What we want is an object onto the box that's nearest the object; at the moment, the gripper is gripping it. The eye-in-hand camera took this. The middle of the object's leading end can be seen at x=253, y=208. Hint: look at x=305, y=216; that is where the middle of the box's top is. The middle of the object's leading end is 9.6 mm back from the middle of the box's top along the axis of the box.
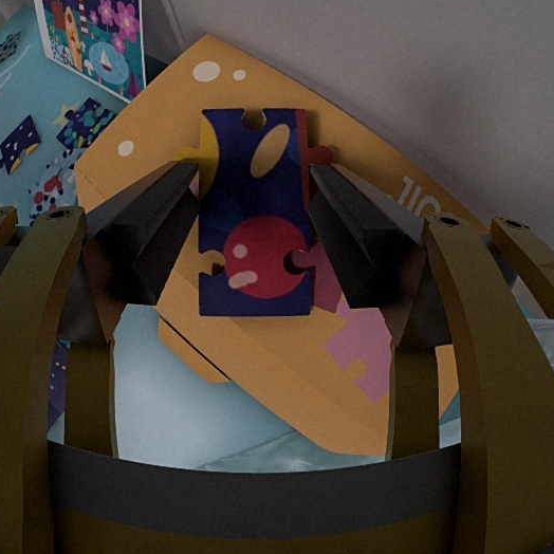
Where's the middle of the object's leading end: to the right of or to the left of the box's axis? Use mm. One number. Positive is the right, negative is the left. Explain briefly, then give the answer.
Bottom at x=253, y=208, box at x=305, y=216
Gap along the axis ≈ 9.6 mm
Pushed straight on, it lands at x=255, y=214
Its miss has a component of 49.5 px to the left
Scale that way ≈ 2.27 px/mm
Offset = 49.5 / 2.27 = 21.8 mm
Answer: -21.8
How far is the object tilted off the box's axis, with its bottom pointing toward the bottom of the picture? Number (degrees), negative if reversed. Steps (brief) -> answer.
Bottom at x=253, y=208
10 mm back along its center line: x=253, y=205
If it were straight, that would be at x=251, y=201
The difference has a component of 3.6 px toward the bottom of the picture
At about 2.51 px/mm, that's 3.6 / 2.51 = 1.4 mm
Its tail end leans asin(1.4 / 10) = 8° that way, so its bottom points toward the top of the picture
Answer: -8
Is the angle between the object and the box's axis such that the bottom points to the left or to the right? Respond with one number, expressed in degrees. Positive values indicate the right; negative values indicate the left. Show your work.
Bottom at x=253, y=208
10 mm back along its center line: x=253, y=205
If it were straight, that would be at x=251, y=201
The difference has a component of 1.8 px to the right
At about 2.61 px/mm, that's 1.8 / 2.61 = 0.7 mm
Its tail end leans asin(0.7 / 10) = 4° that way, so its bottom points to the left
Answer: -4
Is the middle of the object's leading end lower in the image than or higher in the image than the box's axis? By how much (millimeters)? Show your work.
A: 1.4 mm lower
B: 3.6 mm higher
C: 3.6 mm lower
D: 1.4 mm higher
Bottom at x=253, y=208, box at x=305, y=216
Gap along the axis ≈ 9.6 mm
Pushed straight on, it lands at x=255, y=214
Its miss has a component of 3.1 px toward the top of the picture
Scale that way ≈ 2.2 px/mm
Offset = 3.1 / 2.2 = 1.4 mm
Answer: D
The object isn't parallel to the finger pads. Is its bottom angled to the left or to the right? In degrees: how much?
Hard to tell from this view: somewhere between 8 degrees left and 43 degrees right. I'd look again from closer, or from another side.
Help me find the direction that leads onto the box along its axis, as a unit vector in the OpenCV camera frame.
[0.06, 0.21, 0.97]
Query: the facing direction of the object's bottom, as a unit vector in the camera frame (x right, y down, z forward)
[-0.01, 0.07, 1.00]
